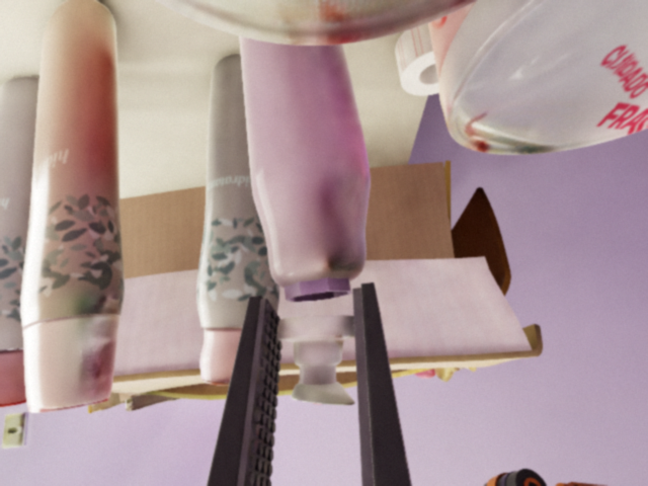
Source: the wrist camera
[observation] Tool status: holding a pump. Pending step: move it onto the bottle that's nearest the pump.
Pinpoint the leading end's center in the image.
[320, 318]
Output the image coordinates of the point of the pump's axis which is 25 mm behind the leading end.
[321, 388]
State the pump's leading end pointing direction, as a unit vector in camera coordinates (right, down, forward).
[-0.03, -0.96, 0.29]
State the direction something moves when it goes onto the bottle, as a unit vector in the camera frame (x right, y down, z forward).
[-0.11, -0.96, 0.26]
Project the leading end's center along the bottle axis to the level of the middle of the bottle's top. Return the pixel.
[318, 297]
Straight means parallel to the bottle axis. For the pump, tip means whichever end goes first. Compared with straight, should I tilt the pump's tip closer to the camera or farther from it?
Closer to the camera.
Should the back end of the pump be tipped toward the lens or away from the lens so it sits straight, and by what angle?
Away from the lens, 2°
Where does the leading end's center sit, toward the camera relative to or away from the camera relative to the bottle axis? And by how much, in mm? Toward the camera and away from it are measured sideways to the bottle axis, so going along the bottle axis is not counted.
Can't tell exactly from this view: probably between 7.0 mm toward and 7.0 mm away. A closer look or another angle would help.
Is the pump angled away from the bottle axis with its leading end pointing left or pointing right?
Right
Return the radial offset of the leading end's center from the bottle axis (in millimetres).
0.7 mm
